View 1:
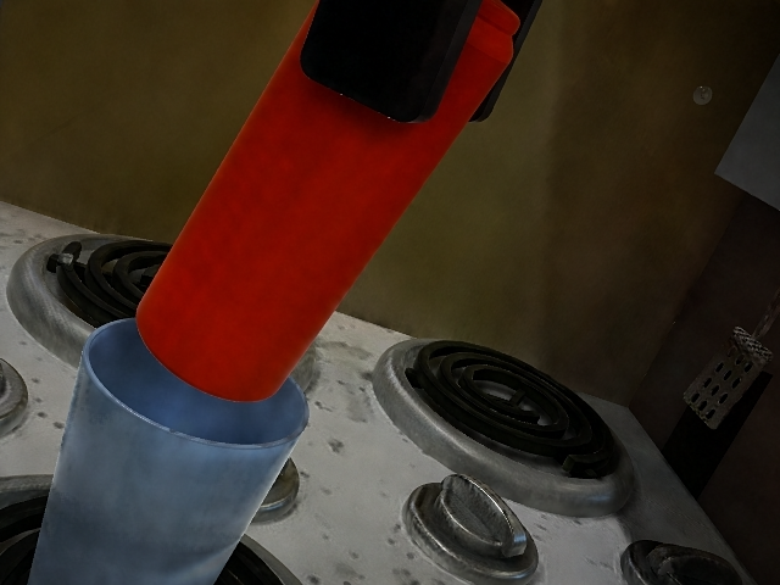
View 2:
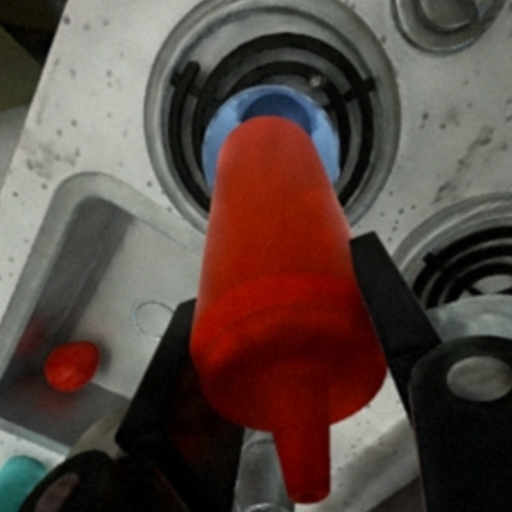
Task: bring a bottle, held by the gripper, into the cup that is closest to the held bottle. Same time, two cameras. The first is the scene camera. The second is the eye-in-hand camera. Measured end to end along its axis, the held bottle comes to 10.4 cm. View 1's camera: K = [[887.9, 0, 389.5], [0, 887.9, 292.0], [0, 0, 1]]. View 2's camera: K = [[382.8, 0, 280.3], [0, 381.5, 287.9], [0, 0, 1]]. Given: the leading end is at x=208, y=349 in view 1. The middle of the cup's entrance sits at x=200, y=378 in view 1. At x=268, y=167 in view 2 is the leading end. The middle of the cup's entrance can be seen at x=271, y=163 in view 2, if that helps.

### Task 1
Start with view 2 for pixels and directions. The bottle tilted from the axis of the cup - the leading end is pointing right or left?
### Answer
left
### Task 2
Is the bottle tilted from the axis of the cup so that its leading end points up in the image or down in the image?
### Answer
up
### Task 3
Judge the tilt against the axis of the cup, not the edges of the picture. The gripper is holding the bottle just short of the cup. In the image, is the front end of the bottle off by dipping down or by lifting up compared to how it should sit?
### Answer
up
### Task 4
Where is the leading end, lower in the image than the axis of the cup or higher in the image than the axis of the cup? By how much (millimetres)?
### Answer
0.0 mm
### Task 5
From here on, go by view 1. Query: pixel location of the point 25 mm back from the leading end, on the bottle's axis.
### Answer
x=269, y=254
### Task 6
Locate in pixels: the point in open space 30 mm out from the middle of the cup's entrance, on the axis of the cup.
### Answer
x=248, y=251
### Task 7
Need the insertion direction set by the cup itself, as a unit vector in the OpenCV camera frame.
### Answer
[-0.38, 0.87, 0.31]
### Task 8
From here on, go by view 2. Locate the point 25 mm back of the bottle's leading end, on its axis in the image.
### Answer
x=272, y=201
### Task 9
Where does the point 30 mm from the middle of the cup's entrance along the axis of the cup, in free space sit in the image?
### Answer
x=268, y=184
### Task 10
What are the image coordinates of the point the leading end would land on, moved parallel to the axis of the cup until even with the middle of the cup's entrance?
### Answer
x=269, y=162
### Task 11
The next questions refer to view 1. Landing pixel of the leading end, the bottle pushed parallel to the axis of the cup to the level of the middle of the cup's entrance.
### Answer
x=197, y=378
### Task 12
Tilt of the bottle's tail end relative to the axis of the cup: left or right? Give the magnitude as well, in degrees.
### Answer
10.5 degrees right
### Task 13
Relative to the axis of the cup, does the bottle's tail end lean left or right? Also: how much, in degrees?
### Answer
10.5 degrees right
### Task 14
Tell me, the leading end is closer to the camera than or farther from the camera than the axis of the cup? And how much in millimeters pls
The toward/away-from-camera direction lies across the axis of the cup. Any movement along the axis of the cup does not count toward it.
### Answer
0.5 mm closer
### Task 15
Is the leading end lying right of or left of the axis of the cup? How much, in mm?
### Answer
0.6 mm left
